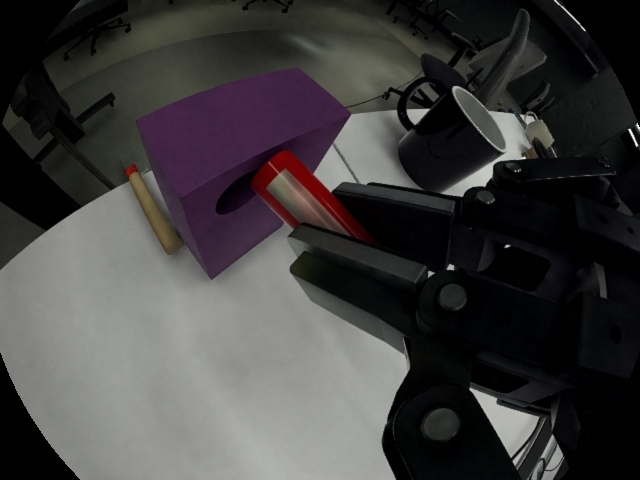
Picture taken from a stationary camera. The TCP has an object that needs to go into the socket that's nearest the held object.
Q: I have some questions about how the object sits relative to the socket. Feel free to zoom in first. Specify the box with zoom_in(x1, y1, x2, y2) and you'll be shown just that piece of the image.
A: zoom_in(160, 40, 370, 250)
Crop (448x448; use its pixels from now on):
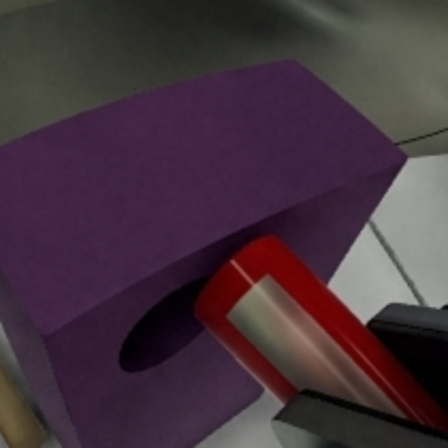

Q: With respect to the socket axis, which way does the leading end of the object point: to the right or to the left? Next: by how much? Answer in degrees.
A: 4 degrees left

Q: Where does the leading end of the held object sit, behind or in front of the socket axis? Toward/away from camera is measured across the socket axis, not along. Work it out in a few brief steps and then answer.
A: Leading end at (234, 275), socket at (175, 325)
Gap along the axis ≈ 1.3 mm
Pushed straight in, it lands at (229, 269)
Its miss has a component of 8.3 px toward the viewer
Scale that way ≈ 2.56 px/mm
Offset = 8.3 / 2.56 = 3.2 mm
Answer: In front

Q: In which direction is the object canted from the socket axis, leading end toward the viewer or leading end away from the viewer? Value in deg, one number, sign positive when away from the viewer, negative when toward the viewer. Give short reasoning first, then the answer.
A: Leading end at (234, 275)
20 mm back along its center line: (332, 374)
If it were straight, that would be at (326, 379)
The difference has a component of 2.0 px away from the viewer
At about 0.99 px/mm, that's 2.0 / 0.99 = 2.0 mm
Its back end leans asin(2.0 / 20) = 6° that way, so its leading end points toward the viewer
Answer: -6

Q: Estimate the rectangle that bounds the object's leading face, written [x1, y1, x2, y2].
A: [192, 233, 276, 315]

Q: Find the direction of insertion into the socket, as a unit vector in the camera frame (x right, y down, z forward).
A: [-0.65, -0.76, 0.01]

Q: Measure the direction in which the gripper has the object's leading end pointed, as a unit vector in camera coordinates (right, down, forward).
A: [-0.70, -0.71, -0.09]
